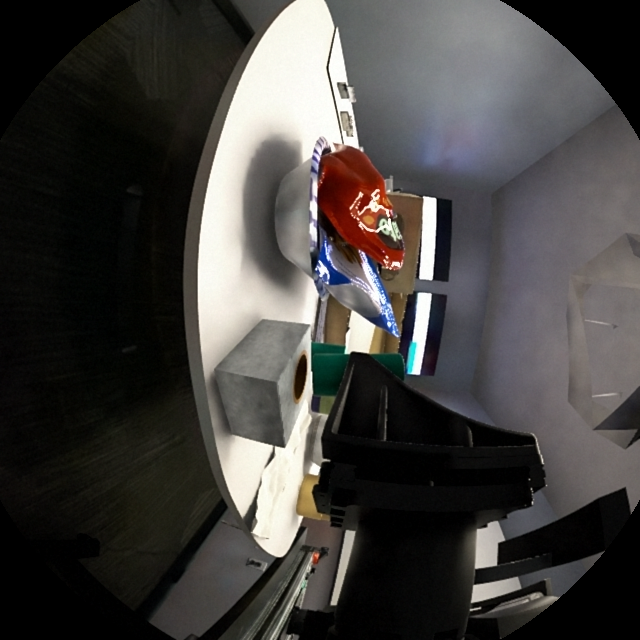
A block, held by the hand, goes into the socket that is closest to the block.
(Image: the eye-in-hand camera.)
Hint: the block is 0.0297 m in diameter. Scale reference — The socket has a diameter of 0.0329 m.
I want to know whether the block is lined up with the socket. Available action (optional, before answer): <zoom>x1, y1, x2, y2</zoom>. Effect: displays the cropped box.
<zoom>280, 310, 430, 460</zoom>
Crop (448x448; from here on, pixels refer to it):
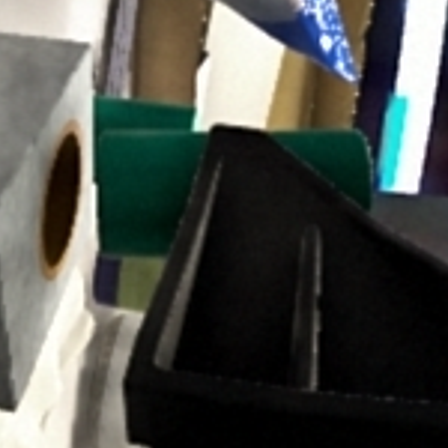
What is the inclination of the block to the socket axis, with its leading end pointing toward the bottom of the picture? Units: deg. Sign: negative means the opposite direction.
8
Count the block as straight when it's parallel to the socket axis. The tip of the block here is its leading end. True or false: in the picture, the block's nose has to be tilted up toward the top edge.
True
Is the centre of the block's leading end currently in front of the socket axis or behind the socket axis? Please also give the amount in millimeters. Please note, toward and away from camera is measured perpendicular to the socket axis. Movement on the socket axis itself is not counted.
Unclear from this view: probably between 8 mm in front and 5 mm behind. I'd look again from closer, or from another side.
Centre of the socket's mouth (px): (63, 200)
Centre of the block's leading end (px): (101, 194)
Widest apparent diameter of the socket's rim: 138 px
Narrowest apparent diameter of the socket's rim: 33 px
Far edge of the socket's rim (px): (78, 202)
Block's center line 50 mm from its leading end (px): (317, 192)
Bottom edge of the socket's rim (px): (53, 268)
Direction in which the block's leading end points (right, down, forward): [-1.00, 0.01, 0.07]
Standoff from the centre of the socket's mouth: 9 mm
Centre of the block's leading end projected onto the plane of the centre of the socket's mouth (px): (62, 188)
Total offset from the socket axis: 4 mm
